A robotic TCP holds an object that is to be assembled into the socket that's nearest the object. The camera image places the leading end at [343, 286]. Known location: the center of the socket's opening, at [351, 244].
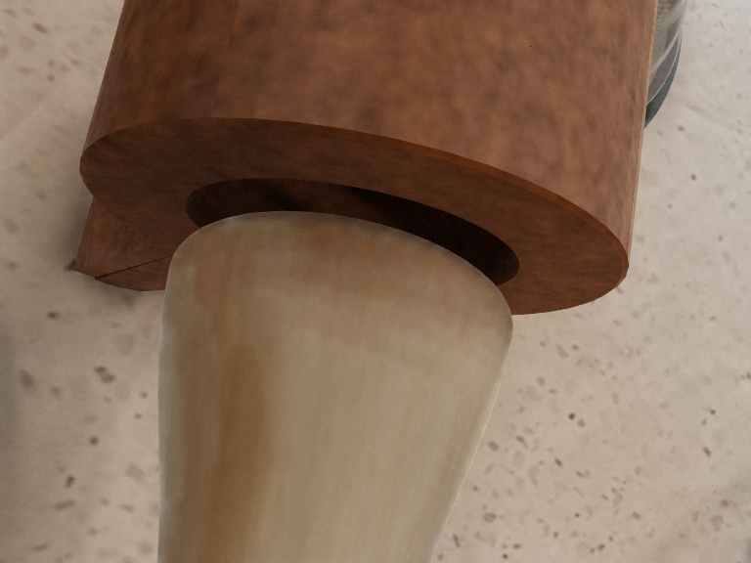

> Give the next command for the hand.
Tilt the object's rear end 11° away from the viewer, pivoting on its leading end. Shift the object 3.7 mm away from the viewer. Then push it straight in.
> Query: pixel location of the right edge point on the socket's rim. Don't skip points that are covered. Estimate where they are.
[515, 276]
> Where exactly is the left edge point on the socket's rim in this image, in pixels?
[186, 212]
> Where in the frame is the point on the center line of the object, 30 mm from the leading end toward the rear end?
[299, 508]
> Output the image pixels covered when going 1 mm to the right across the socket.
7.1
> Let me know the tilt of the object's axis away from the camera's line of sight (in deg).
65°
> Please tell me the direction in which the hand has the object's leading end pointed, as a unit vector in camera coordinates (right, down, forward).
[0.16, -0.89, 0.43]
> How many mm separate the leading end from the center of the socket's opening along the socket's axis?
7.1 mm
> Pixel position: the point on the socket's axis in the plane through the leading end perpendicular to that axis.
[342, 292]
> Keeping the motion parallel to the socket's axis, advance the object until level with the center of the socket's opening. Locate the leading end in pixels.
[353, 236]
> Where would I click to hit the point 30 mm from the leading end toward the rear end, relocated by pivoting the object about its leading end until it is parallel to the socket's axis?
[300, 512]
